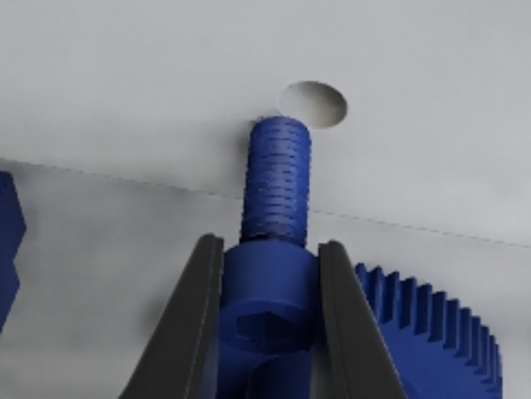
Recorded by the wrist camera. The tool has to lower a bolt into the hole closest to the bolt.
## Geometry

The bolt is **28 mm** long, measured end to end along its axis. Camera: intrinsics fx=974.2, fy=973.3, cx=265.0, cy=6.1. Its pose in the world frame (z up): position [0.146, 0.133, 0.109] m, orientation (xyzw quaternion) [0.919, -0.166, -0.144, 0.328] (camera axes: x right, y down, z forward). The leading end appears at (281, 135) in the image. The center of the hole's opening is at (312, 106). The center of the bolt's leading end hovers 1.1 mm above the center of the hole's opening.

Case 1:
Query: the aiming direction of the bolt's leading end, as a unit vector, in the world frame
[-0.06, 0.08, -1.00]
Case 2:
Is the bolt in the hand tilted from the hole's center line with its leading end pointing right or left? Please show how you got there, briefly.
Leading end at (281, 135)
20 mm back along its center line: (271, 266)
If it were straight, that would be at (257, 260)
The difference has a component of 14.8 px right
At about 8.34 px/mm, that's 14.8 / 8.34 = 1.8 mm
Its tail end leans asin(1.8 / 20) = 5° that way, so its leading end points left
Answer: left
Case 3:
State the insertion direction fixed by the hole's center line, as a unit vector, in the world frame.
[0.00, 0.00, -1.00]
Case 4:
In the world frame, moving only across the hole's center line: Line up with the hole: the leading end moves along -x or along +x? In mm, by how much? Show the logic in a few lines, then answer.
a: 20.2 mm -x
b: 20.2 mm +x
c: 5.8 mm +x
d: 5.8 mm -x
Move right ≈ 3.5 mm, along [0.87, -0.49, 0.00]
Move to the far side ≈ -5.6 mm, along [-0.49, -0.87, 0.00]
x: 3.5 × 0.87 + -5.6 × -0.49 = 5.8 mm
Answer: c
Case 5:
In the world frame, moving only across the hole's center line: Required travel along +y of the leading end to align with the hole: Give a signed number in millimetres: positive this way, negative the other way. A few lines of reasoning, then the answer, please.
Move right ≈ 3.5 mm, along [0.87, -0.49, 0.00]
Move to the far side ≈ -5.6 mm, along [-0.49, -0.87, 0.00]
y: 3.5 × -0.49 + -5.6 × -0.87 = 3.2 mm
Answer: +3.2
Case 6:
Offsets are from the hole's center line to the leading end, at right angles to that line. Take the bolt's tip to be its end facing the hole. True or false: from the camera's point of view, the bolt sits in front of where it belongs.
False
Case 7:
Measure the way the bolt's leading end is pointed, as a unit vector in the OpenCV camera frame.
[0.07, -0.69, 0.72]
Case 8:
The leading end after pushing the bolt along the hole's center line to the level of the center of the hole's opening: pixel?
(282, 129)
